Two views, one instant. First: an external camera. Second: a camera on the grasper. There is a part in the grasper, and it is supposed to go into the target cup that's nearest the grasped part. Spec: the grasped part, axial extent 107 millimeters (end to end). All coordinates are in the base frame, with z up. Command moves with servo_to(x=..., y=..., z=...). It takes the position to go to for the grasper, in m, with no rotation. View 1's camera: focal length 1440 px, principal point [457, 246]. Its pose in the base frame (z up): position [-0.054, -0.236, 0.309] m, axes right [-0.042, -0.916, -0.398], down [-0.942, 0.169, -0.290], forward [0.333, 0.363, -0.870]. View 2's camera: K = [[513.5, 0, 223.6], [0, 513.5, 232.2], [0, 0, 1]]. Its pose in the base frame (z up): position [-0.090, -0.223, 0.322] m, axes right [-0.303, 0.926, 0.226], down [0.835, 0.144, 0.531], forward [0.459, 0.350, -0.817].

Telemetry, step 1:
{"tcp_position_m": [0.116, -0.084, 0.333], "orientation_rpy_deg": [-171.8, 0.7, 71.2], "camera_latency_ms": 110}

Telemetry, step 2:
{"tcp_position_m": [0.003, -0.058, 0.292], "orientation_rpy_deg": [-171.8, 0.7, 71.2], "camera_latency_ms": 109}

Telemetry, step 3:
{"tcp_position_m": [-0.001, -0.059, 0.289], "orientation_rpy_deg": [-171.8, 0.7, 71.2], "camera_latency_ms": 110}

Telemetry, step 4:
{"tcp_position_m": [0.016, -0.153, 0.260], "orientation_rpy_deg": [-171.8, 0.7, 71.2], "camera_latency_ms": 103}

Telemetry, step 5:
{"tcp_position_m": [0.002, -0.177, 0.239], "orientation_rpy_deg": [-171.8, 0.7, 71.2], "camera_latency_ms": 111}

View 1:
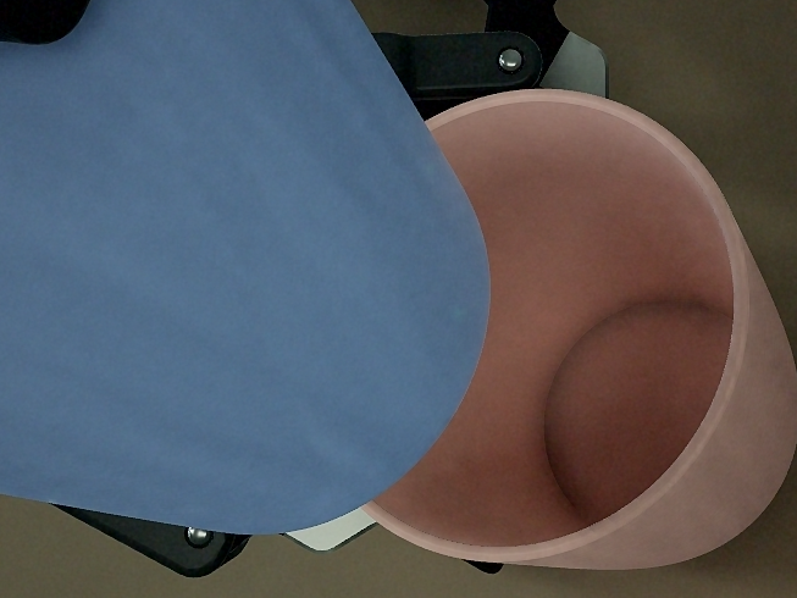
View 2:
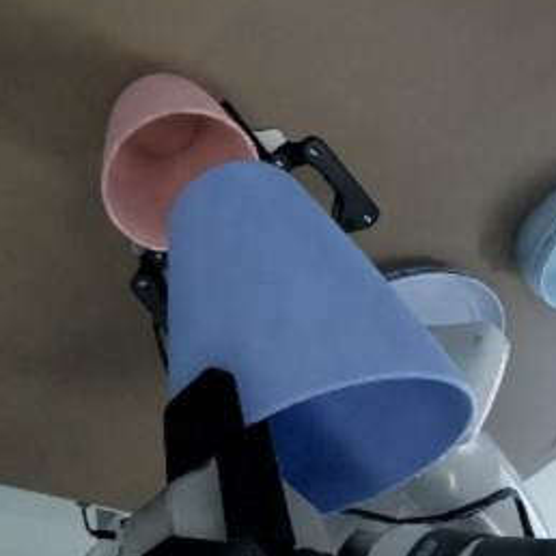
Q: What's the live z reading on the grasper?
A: 0.239
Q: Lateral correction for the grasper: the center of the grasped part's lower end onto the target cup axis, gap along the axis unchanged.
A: servo_to(x=0.015, y=-0.188, z=0.239)
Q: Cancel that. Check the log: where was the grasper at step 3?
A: [-0.001, -0.059, 0.289]
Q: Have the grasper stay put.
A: servo_to(x=0.002, y=-0.177, z=0.239)
